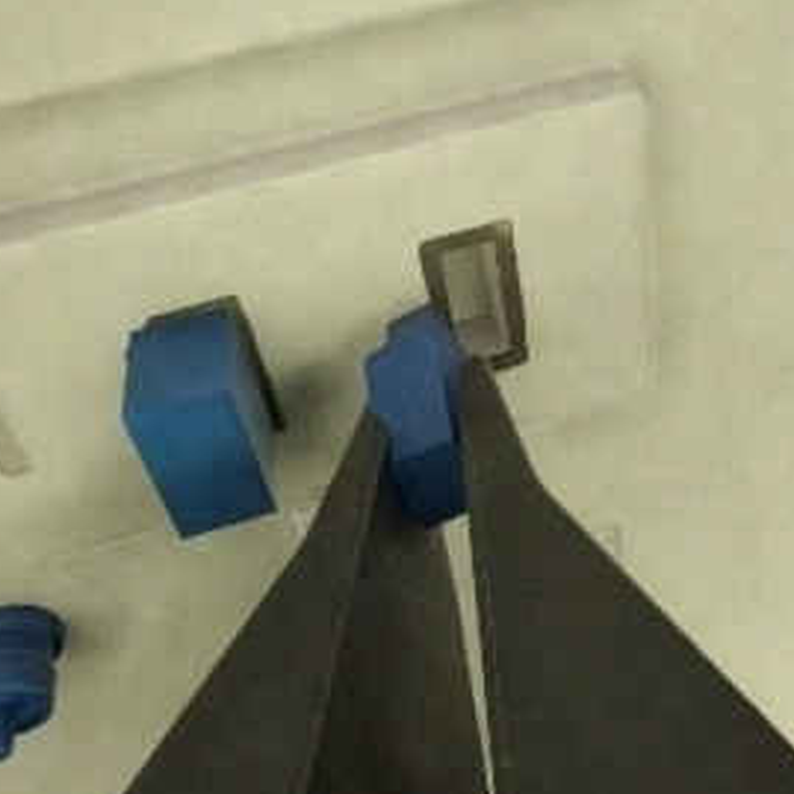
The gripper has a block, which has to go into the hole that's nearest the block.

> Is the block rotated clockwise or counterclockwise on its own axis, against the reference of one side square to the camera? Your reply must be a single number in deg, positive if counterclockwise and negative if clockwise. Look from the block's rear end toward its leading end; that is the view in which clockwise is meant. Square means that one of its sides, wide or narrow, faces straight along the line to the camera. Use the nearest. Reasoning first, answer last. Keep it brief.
Across its leading end, its midline runs from [424, 376] to [467, 355]
Square to the camera, that would run from [421, 364] to [470, 367]
So it's rolled about 33° counterclockwise
So: 33

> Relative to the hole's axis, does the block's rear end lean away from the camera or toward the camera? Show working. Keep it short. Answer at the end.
Leading end at [445, 365]
20 mm back along its center line: [440, 454]
If it were straight, that would be at [483, 469]
The difference has a component of 24.9 px toward the camera
At about 6.12 px/mm, that's 24.9 / 6.12 = 4.1 mm
Its rear end leans asin(4.1 / 20) = 12° that way, so its leading end points away from the camera
So: Toward

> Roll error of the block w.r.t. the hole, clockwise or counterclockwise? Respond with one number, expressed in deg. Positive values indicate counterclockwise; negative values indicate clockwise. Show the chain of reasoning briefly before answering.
Across its leading end, its midline runs from [424, 376] to [467, 355]
Matched to the hole, that would run from [421, 368] to [470, 362]
So it's rolled about 20° counterclockwise
So: 20

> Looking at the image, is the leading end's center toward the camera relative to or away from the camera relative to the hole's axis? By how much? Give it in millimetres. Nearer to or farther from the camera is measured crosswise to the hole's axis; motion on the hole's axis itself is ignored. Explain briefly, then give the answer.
Leading end at [445, 365], hole at [477, 306]
Gap along the axis ≈ 5.3 mm
Pushed straight in, it lands at [437, 342]
Its miss has a component of 18.1 px away from the camera
Scale that way ≈ 5.82 px/mm
Offset = 18.1 / 5.82 = 3.1 mm
So: 3.1 mm away

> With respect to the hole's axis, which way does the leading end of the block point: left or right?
Right

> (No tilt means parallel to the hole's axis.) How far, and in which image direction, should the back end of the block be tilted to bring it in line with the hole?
11° to the right

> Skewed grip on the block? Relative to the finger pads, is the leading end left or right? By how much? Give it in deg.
1° right

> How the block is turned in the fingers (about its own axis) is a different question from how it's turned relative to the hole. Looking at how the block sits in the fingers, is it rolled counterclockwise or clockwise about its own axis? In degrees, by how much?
11° counterclockwise
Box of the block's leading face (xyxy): [387, 300, 501, 426]
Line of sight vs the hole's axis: 37°
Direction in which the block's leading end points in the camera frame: [0.01, -0.49, 0.87]
